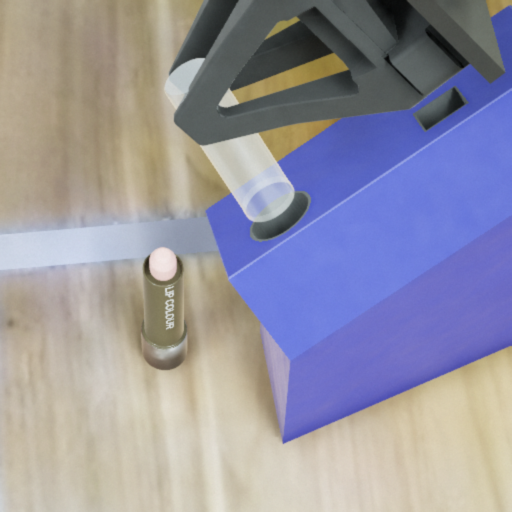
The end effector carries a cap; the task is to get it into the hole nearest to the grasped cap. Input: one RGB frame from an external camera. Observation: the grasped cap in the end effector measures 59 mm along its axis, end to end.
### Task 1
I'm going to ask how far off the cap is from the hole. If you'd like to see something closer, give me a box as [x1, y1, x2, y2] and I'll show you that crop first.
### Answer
[140, 40, 390, 290]
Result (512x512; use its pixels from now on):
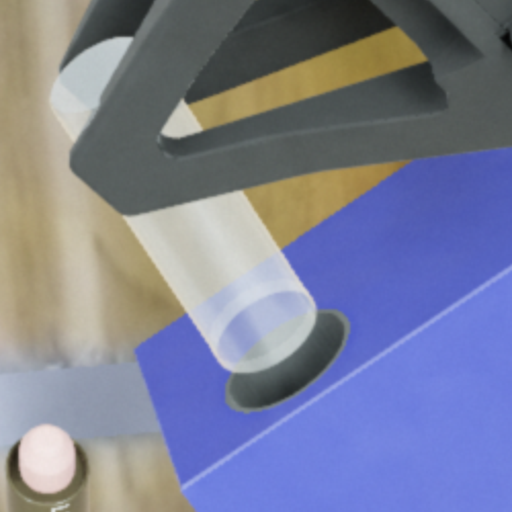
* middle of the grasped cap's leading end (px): (266, 331)
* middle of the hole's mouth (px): (287, 360)
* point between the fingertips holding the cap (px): (90, 144)
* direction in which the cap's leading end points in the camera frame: [0.46, 0.69, 0.56]
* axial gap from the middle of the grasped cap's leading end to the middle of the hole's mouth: 9 mm
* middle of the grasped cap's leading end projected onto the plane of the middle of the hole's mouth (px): (295, 371)
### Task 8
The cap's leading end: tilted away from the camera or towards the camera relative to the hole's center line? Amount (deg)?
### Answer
8 degrees away
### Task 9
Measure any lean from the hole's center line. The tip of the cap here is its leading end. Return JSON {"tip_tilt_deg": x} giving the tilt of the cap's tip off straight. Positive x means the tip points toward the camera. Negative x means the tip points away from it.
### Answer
{"tip_tilt_deg": -8}
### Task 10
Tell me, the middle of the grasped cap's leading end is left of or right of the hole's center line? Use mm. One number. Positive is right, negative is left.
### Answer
0
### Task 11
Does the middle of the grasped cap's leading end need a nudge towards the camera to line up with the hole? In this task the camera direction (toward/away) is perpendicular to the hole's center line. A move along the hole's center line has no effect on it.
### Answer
no
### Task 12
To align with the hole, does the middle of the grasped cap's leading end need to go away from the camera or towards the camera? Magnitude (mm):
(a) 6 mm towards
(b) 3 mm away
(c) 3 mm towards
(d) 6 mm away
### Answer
d
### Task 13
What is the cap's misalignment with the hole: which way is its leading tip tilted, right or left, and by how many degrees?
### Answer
Left, 3 degrees
